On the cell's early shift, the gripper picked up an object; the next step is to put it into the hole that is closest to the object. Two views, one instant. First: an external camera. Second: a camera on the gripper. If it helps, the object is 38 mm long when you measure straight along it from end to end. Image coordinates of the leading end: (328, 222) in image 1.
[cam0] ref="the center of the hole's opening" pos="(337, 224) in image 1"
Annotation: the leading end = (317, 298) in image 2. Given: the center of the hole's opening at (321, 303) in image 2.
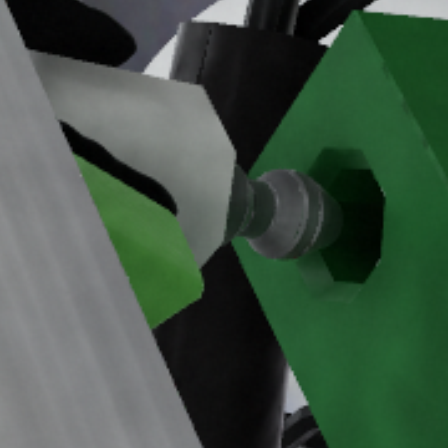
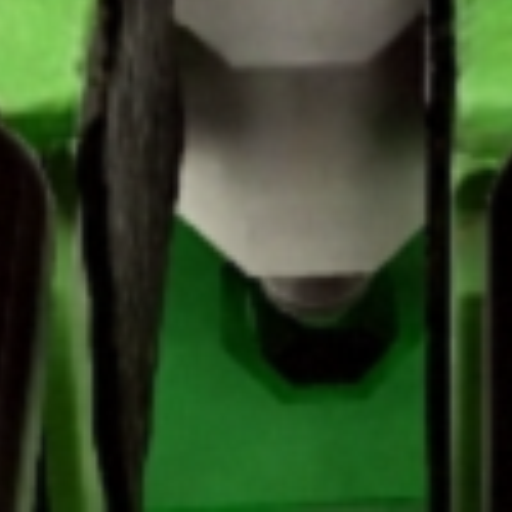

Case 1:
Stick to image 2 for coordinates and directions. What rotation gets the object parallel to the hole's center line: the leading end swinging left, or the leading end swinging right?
Right
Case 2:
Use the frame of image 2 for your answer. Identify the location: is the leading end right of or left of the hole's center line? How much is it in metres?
Left, 0.0001 m
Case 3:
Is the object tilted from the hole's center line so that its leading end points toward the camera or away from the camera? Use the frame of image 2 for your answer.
Toward
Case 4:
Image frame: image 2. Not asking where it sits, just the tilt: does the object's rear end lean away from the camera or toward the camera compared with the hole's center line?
Away
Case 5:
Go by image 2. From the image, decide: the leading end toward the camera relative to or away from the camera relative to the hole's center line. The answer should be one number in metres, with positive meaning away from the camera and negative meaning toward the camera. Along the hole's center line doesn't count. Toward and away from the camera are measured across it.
0.0001
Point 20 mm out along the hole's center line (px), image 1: (120, 212)
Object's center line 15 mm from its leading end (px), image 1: (184, 196)
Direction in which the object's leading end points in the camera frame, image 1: [0.80, 0.08, 0.59]
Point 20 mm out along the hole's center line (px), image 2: (301, 179)
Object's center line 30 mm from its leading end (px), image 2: (302, 18)
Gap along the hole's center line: 0.0008 m
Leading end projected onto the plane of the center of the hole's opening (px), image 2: (318, 302)
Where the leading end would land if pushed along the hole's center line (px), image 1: (336, 223)
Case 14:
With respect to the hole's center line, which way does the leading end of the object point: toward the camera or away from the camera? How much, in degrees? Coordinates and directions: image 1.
Away, 8°
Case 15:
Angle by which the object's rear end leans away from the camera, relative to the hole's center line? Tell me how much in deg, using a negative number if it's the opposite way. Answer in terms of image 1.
-8
